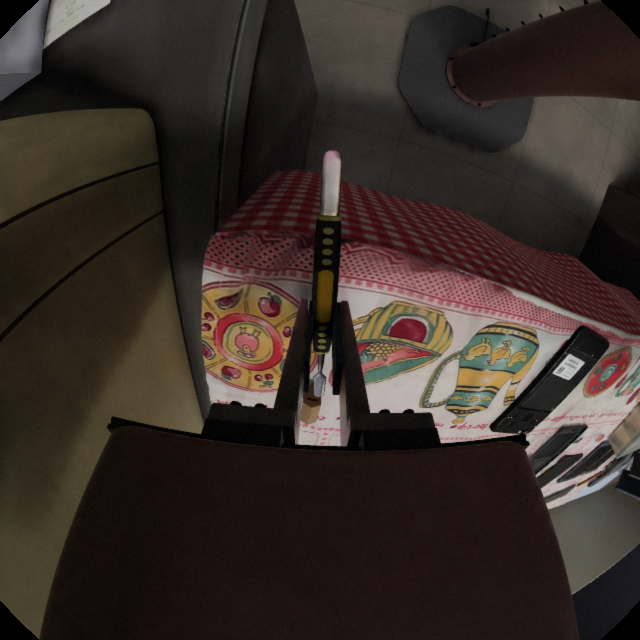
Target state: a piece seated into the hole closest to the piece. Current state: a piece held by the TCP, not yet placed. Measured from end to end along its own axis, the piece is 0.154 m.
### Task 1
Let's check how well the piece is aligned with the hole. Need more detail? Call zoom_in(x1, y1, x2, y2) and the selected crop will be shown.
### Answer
zoom_in(280, 340, 380, 440)
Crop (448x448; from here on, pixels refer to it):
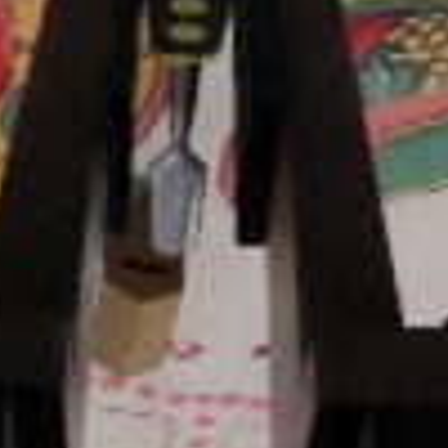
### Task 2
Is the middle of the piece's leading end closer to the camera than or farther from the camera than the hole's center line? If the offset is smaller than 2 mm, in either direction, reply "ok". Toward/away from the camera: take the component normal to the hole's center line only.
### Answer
closer
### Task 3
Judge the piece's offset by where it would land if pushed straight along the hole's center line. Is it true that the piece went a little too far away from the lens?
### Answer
No
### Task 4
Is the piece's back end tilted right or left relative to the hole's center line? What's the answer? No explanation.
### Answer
left
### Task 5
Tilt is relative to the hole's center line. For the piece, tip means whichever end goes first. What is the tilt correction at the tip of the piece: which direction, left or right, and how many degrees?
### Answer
Left, 7°
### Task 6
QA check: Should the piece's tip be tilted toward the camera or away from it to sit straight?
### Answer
The tip should be tilted 6° toward the camera.
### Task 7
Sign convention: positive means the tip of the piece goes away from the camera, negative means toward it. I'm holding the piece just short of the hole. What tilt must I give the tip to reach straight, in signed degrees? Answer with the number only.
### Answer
-6
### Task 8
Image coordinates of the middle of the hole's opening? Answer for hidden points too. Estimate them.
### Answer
(145, 267)
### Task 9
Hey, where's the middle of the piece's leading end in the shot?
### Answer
(173, 253)
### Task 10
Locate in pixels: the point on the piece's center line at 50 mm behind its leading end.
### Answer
(187, 27)
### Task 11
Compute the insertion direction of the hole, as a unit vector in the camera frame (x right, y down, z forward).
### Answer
[-0.18, 0.80, 0.57]
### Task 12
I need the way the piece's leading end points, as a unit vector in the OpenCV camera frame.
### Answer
[-0.04, 0.76, 0.64]
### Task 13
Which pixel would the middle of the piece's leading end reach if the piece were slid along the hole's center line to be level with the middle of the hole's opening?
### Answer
(159, 301)
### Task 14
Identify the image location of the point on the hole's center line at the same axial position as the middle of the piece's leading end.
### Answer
(157, 218)
